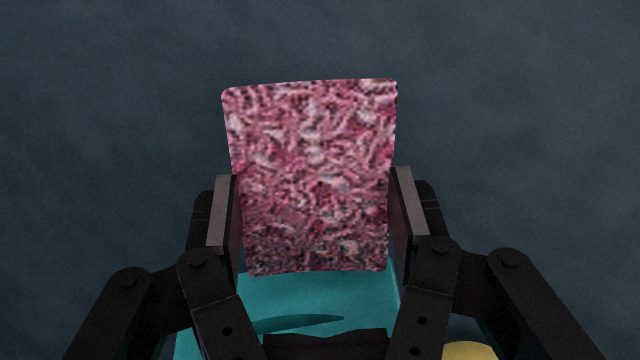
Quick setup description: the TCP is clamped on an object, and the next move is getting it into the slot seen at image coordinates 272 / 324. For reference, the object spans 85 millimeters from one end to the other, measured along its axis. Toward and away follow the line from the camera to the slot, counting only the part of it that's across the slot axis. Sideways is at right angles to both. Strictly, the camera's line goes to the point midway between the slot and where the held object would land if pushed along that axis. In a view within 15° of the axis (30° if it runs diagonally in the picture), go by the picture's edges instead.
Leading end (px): [317, 272]
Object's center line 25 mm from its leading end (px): [315, 226]
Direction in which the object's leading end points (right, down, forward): [0.03, 0.80, 0.61]
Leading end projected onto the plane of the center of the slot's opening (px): [325, 293]
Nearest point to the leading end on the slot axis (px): [261, 305]

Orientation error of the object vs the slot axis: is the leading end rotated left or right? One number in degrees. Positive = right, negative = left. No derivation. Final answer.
-13

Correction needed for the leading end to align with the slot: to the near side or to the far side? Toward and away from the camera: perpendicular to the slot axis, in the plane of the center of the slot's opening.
Near side

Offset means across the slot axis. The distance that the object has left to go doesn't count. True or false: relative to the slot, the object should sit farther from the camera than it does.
False

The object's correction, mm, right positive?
-25 mm

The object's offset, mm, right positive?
25 mm

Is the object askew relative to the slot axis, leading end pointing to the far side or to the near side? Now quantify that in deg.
1 deg to the near side
